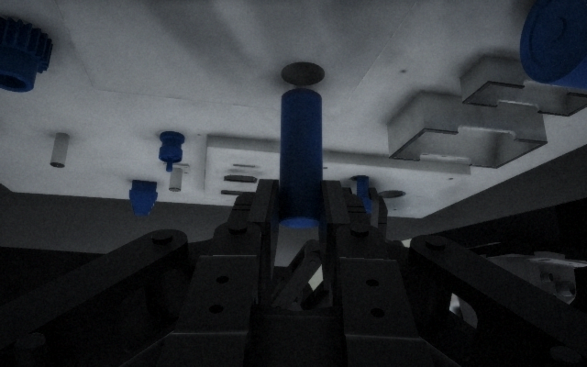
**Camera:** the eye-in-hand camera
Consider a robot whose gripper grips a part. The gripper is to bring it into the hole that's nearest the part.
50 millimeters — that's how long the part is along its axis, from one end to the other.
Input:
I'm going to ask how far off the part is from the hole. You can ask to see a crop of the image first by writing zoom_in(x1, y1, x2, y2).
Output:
zoom_in(190, 40, 410, 260)
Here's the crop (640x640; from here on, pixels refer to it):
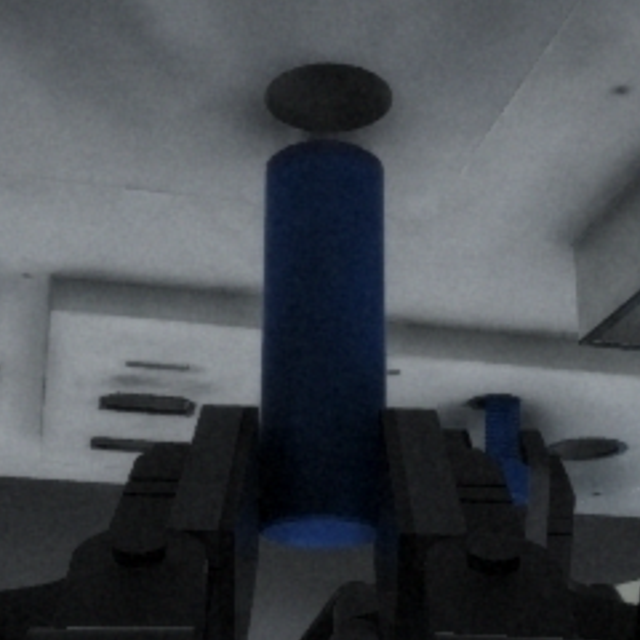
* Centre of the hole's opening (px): (328, 100)
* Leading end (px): (324, 168)
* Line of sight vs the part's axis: 61 degrees
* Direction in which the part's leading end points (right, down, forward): [0.02, -0.95, 0.30]
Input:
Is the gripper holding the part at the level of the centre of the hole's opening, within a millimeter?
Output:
No
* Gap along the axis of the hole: 7 mm
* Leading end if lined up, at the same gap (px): (328, 146)
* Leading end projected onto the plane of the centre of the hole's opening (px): (324, 123)
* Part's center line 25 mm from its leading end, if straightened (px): (323, 342)
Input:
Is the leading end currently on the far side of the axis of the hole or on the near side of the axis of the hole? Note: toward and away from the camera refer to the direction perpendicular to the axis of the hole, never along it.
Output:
Far side
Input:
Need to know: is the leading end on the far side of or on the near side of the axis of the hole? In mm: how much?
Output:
6 mm to the far side
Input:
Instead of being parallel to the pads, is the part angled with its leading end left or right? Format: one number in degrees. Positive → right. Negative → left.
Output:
0
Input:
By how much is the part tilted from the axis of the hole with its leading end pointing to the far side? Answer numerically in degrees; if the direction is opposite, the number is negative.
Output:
0
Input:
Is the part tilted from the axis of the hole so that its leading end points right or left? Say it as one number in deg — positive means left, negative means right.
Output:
0
